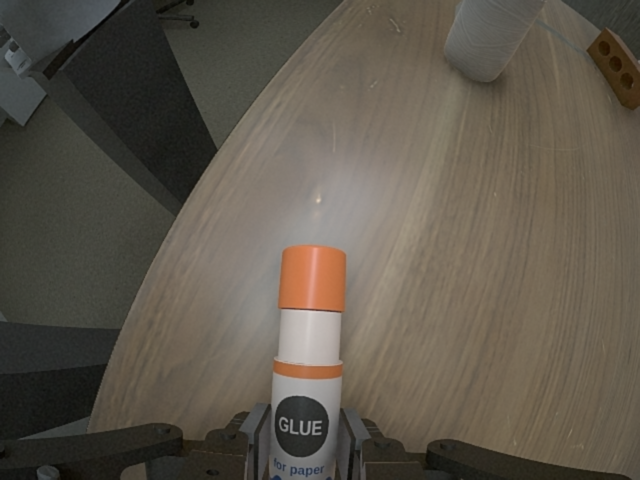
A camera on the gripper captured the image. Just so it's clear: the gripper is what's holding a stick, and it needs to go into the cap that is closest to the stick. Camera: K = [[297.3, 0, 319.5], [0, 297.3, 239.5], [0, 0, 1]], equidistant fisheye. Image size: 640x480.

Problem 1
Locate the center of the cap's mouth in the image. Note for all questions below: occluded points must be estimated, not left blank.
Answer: (311, 310)

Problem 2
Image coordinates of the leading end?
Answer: (311, 311)

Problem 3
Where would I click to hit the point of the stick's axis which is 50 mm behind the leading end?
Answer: (304, 427)

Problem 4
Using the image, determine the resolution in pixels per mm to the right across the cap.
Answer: 2.4

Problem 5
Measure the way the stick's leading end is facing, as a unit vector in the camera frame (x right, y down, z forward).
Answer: [0.06, -0.96, 0.27]

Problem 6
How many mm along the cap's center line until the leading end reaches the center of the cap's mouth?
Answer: 0.6 mm

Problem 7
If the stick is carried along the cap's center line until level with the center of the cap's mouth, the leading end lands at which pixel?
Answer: (311, 310)

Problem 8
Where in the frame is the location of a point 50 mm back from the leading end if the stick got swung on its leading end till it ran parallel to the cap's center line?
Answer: (305, 427)

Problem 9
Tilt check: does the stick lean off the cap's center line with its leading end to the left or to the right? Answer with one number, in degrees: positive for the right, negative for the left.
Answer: 0
